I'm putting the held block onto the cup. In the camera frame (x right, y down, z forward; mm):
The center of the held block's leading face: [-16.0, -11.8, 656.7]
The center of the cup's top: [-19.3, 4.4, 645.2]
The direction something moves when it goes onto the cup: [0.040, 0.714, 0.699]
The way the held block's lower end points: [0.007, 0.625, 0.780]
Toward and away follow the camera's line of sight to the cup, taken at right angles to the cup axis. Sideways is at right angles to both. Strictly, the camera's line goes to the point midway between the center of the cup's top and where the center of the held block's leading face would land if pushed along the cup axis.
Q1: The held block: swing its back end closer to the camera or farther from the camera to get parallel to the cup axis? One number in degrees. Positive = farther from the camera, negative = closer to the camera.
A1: 7
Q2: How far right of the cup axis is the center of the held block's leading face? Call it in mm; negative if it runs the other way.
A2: 4.8
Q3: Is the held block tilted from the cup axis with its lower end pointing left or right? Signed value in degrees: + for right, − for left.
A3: -1
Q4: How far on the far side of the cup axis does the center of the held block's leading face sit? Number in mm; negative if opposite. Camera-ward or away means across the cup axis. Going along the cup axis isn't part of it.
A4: 19.2
